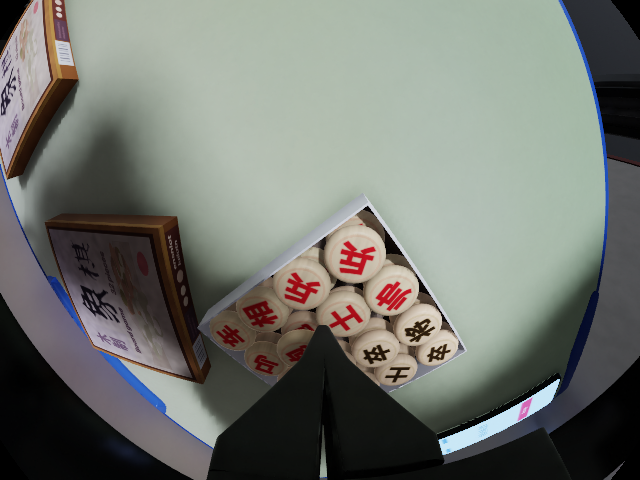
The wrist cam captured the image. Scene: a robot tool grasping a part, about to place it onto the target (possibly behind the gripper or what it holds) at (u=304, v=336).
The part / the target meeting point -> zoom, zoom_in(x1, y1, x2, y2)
zoom_in(270, 290, 370, 390)
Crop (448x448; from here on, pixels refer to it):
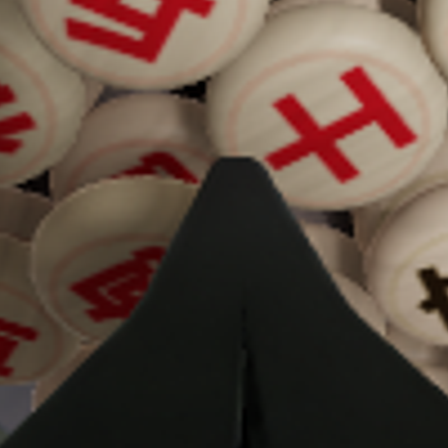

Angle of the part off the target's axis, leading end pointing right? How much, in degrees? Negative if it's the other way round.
-1.6

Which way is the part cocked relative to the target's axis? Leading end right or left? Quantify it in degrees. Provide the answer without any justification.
Left, 1.6 degrees

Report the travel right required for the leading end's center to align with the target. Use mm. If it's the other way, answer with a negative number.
-0.4

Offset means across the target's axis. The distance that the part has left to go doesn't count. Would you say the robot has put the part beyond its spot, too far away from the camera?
No

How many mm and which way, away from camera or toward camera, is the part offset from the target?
3.9 mm toward the camera.
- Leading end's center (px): (153, 243)
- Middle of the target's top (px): (154, 206)
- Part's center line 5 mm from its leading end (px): (150, 277)
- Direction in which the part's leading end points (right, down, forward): [0.01, -0.45, 0.89]
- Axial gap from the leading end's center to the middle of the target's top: 10.2 mm
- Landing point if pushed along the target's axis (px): (160, 184)
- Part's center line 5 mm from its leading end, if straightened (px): (149, 275)
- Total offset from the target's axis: 4.0 mm
